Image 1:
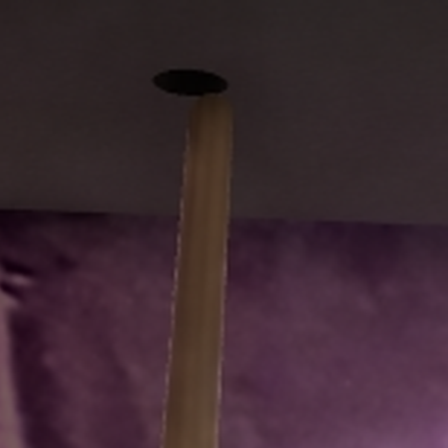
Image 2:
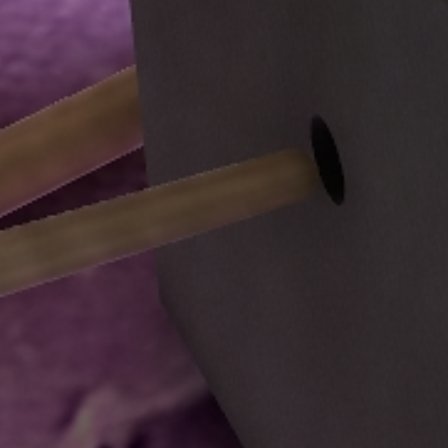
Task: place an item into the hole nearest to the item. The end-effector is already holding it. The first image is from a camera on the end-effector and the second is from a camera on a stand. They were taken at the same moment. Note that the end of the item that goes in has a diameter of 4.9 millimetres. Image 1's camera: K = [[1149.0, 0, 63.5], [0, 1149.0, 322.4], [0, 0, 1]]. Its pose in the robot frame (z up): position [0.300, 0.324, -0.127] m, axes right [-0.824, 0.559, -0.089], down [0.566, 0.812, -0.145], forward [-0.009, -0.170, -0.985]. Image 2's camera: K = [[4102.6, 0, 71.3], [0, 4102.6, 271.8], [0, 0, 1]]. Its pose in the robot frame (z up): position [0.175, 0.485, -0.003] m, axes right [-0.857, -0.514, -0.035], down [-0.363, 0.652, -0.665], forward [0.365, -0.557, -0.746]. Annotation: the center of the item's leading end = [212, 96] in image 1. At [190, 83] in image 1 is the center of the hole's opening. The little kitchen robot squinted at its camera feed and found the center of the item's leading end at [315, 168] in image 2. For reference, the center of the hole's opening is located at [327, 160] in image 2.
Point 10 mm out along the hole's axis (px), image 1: [180, 185]
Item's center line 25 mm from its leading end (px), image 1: [194, 363]
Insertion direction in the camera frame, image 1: [0.10, -0.99, 0.14]
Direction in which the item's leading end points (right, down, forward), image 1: [0.08, -0.99, 0.13]
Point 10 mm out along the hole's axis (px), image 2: [205, 194]
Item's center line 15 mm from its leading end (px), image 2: [130, 224]
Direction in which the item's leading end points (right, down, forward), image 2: [0.94, -0.28, 0.20]
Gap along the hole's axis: 1.9 mm
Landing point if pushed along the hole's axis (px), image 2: [338, 162]
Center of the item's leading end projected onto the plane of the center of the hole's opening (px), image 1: [213, 77]
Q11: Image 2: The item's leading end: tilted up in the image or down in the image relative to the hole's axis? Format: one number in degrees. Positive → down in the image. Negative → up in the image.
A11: -1
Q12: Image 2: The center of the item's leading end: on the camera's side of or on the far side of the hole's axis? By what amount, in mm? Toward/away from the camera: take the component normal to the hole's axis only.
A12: Camera's side, 2.9 mm
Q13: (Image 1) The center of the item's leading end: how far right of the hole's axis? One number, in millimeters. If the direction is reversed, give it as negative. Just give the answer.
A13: 2.2
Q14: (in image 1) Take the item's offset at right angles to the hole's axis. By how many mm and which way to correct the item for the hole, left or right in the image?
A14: 2.2 mm left
